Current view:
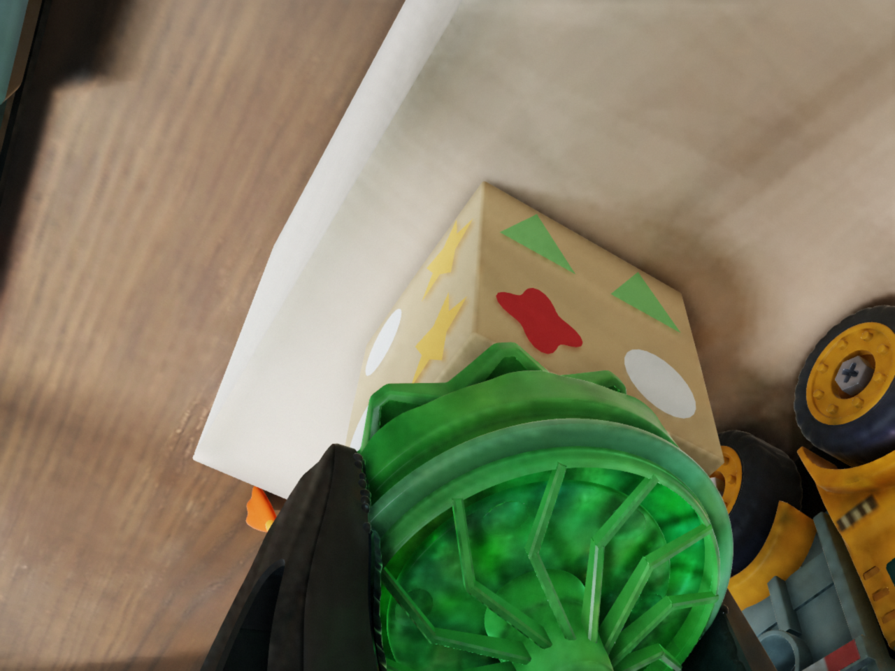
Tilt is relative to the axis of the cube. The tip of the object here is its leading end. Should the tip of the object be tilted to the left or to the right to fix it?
The tip should be tilted to the right.

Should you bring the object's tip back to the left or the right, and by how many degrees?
The right, 17°

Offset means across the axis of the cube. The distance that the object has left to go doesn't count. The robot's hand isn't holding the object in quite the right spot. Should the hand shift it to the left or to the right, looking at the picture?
It should shift it to the right.

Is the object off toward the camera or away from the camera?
toward the camera

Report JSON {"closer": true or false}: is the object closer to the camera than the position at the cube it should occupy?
{"closer": true}

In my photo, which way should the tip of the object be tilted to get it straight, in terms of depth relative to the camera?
Toward the camera
